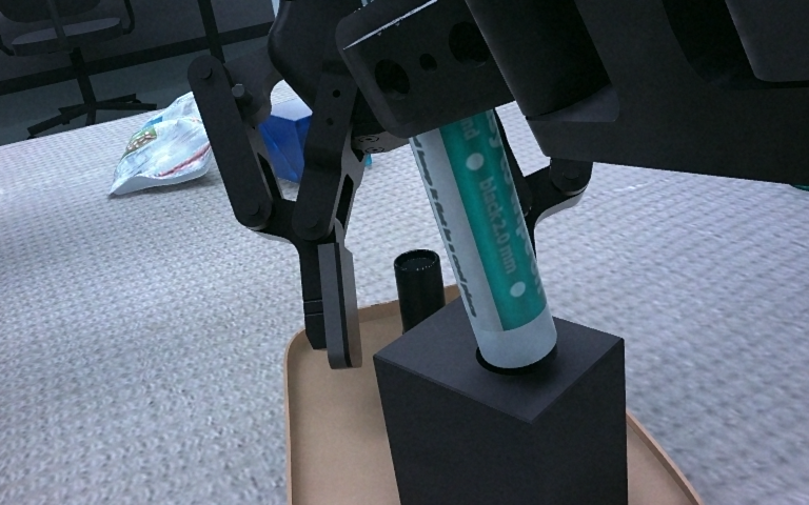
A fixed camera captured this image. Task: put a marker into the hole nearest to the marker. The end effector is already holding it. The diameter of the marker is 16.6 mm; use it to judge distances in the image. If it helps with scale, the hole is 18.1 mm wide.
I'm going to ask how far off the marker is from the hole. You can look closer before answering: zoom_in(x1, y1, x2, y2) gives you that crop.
zoom_in(339, 35, 809, 505)
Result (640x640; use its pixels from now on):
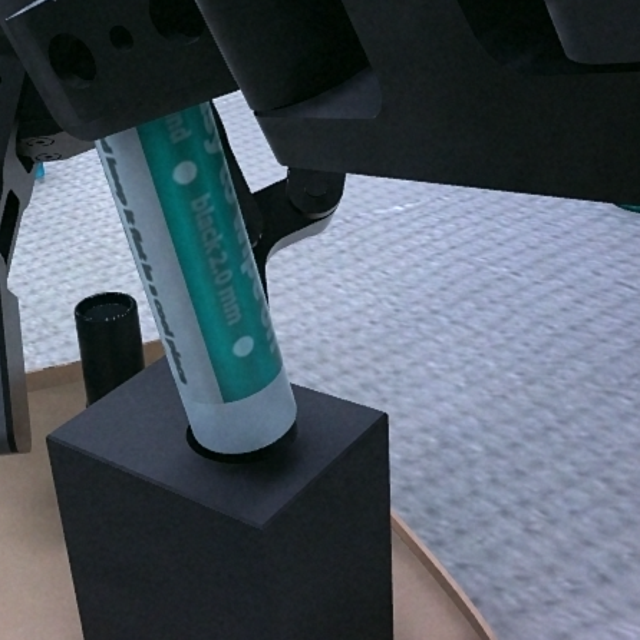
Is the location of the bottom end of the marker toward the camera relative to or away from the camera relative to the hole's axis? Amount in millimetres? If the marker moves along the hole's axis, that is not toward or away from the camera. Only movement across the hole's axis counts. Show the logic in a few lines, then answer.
Bottom at (244, 420), hole at (241, 431)
Gap along the axis ≈ 4.9 mm
Pushed straight in, it lands at (247, 446)
Its miss has a component of 15.5 px toward the camera
Scale that way ≈ 3.51 px/mm
Offset = 15.5 / 3.51 = 4.4 mm
Answer: 4.4 mm toward
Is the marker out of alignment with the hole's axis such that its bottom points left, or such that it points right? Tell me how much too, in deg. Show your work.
Bottom at (244, 420)
30 mm back along its center line: (194, 259)
If it were straight, that would be at (228, 246)
The difference has a component of 35.2 px left
At about 6.97 px/mm, that's 35.2 / 6.97 = 5.1 mm
Its back end leans asin(5.1 / 30) = 10° that way, so its bottom points right
Answer: 10 degrees right
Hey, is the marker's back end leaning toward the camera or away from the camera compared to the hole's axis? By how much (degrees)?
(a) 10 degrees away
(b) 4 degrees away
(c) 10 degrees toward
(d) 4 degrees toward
d
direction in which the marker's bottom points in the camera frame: [0.31, 0.83, 0.46]
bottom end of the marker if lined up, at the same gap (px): (239, 405)
